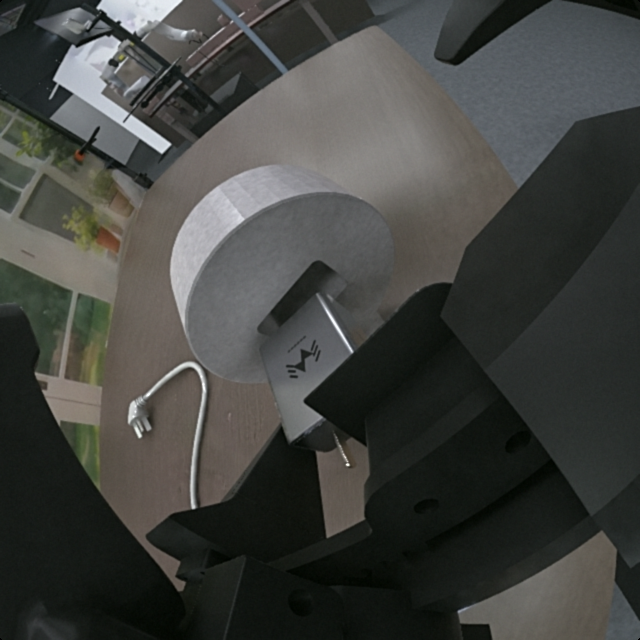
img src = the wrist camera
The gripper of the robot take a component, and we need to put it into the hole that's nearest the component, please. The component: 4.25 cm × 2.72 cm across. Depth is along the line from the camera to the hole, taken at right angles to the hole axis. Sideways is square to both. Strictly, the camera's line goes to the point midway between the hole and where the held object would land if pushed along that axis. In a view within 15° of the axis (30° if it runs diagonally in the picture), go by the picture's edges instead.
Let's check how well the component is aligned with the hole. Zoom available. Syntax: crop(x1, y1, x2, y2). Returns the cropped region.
crop(110, 200, 480, 570)
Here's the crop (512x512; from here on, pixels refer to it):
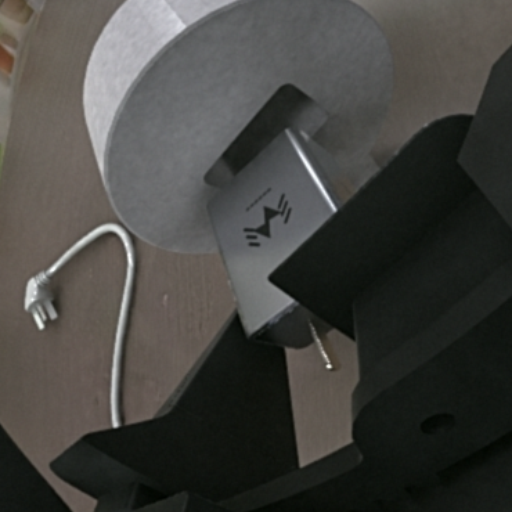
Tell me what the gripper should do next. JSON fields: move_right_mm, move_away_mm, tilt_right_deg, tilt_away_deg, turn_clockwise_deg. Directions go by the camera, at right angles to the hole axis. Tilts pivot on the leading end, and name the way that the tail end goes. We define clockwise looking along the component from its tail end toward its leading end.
{"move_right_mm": 6.7, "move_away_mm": -6.6, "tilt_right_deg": 7, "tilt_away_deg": 9, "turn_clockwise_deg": -3}
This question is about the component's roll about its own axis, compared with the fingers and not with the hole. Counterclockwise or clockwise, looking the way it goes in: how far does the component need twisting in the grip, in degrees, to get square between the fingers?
counterclockwise, 5.7 degrees
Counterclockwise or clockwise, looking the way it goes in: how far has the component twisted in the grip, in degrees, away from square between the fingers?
clockwise, 5.7 degrees
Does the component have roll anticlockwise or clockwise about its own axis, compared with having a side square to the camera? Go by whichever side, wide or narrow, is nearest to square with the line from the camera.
Anticlockwise
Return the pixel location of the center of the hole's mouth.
[268, 146]
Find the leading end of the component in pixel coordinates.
[270, 182]
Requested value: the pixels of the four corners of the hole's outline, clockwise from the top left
[286, 79], [332, 113], [253, 200], [198, 181]
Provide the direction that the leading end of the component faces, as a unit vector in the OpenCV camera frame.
[-0.34, -0.63, 0.70]
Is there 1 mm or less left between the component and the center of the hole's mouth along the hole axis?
No
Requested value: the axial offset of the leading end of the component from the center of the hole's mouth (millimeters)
8 mm
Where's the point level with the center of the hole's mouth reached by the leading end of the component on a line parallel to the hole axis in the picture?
[259, 167]
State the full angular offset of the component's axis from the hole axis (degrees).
11.3°
